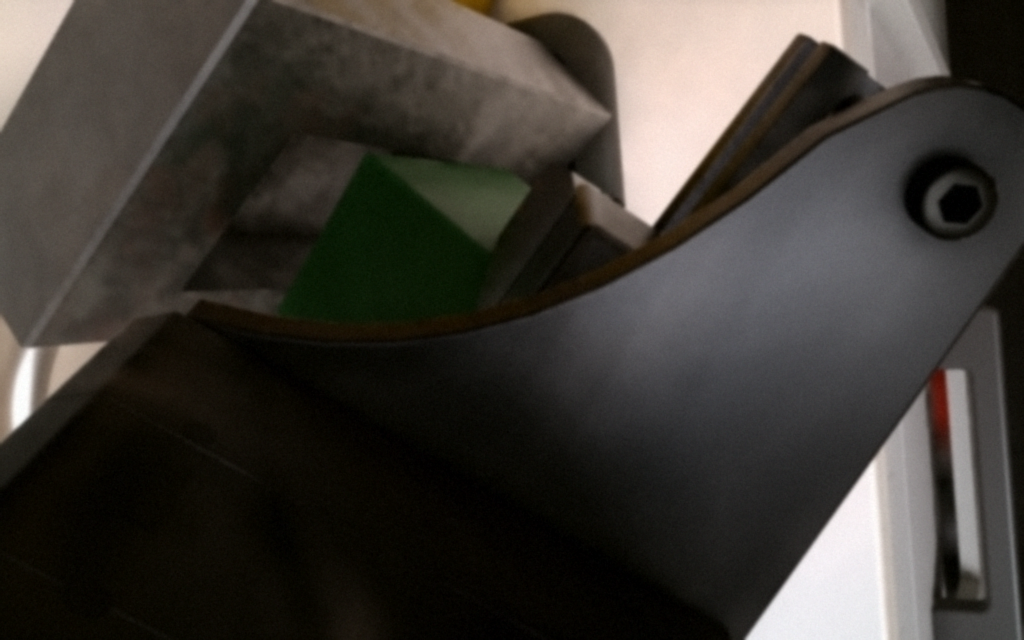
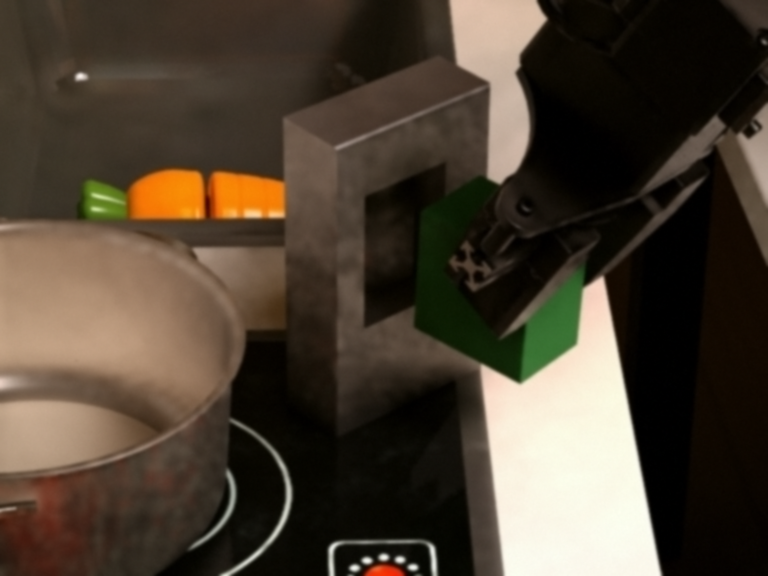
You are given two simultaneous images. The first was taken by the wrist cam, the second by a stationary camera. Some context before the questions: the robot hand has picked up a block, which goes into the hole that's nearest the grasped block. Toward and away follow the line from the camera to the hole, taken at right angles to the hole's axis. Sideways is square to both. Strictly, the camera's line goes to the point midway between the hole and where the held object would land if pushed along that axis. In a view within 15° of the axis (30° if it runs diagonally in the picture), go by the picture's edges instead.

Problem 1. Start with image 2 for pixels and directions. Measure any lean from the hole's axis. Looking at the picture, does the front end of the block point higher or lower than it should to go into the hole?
lower

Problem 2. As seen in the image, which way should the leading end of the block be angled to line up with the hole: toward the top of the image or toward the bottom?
top

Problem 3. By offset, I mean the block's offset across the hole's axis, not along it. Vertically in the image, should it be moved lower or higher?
Lower

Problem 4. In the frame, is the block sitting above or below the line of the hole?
Above

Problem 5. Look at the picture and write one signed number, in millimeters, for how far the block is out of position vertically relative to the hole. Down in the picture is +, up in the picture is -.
-4.6 mm

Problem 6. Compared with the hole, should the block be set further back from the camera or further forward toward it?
Further forward

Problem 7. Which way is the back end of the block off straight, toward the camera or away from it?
Away from the camera, by 9°.
